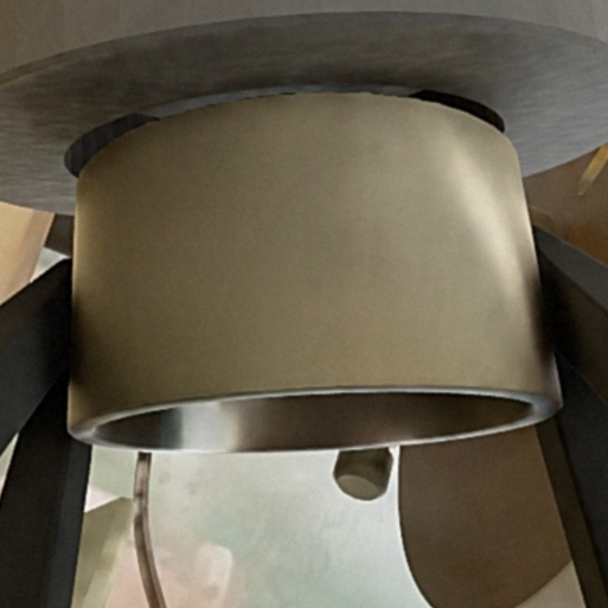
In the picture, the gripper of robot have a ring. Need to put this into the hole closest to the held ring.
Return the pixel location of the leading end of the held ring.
x=295, y=189

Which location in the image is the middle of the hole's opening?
x=282, y=156

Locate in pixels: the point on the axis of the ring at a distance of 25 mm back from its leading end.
x=309, y=388

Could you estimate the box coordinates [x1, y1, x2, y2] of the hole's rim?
[63, 84, 503, 202]

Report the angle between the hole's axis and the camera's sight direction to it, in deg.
76 deg

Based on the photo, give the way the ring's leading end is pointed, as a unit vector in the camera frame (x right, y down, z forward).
[-0.04, -0.91, 0.42]

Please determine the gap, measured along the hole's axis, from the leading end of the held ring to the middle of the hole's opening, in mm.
5 mm

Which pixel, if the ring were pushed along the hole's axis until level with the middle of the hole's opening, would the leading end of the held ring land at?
x=291, y=149

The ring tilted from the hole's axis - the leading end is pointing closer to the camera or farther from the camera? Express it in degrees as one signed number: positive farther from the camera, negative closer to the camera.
9

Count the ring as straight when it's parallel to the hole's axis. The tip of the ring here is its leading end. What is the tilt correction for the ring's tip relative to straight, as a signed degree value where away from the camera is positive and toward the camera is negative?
-9°

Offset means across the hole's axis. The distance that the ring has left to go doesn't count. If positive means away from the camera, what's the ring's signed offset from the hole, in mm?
-4 mm

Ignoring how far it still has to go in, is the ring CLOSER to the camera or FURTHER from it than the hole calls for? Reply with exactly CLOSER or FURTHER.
CLOSER

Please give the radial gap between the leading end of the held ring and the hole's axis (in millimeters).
4 mm
